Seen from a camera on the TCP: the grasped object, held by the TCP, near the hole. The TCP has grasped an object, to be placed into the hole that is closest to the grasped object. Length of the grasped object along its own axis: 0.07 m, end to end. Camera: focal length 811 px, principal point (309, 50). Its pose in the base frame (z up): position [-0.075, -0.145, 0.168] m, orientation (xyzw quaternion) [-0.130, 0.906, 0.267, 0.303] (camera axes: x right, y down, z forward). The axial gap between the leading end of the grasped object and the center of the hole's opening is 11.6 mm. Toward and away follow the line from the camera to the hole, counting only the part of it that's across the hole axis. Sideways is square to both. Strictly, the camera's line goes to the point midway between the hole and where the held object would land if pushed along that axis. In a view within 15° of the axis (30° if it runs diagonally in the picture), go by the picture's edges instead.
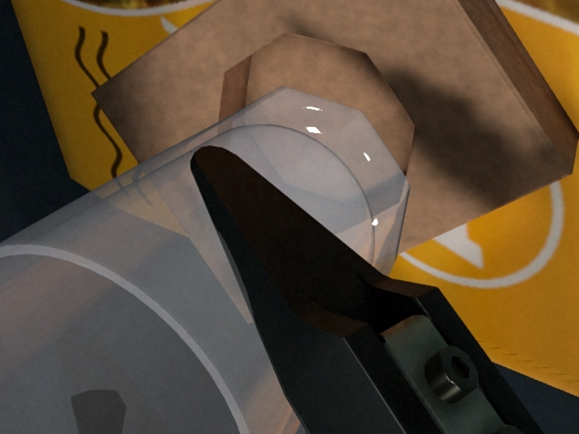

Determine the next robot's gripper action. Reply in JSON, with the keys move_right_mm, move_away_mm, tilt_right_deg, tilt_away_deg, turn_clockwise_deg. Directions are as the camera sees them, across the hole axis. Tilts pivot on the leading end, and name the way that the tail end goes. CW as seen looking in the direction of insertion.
{"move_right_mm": -7.0, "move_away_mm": -0.5, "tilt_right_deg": 2, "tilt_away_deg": -4, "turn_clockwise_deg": 0}
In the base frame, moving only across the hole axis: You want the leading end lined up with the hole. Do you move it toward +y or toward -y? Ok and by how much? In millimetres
3 mm -y
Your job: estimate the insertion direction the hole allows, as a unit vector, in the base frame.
[0.26, 0.25, -0.93]
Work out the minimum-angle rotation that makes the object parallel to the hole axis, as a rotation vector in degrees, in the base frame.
[3, -4, 0]
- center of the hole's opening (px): (310, 136)
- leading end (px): (314, 182)
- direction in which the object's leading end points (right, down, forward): [0.42, -0.30, 0.85]
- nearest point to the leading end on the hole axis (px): (289, 157)
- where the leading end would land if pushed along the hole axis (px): (333, 159)
